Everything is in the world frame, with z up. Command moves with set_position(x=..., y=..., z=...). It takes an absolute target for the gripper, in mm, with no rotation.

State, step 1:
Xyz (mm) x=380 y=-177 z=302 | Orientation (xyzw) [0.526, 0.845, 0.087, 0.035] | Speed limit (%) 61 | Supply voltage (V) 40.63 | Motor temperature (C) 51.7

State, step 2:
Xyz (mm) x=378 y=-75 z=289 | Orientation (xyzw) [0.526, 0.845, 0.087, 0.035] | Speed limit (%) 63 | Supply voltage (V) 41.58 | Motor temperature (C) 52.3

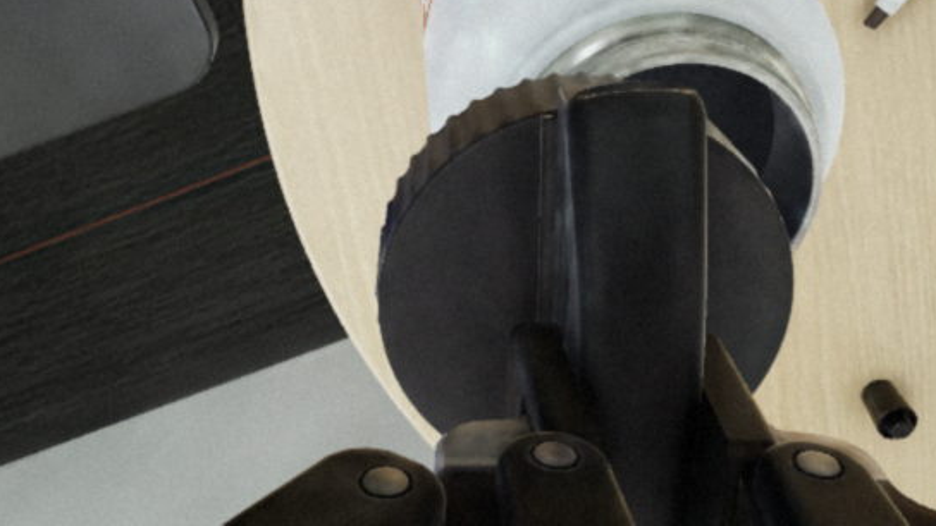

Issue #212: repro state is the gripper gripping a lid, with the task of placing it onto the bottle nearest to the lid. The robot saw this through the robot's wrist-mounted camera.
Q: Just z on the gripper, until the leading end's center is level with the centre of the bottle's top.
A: set_position(x=378, y=-75, z=272)

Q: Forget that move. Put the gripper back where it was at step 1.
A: set_position(x=380, y=-177, z=302)

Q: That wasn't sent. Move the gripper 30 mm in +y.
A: set_position(x=378, y=-45, z=289)
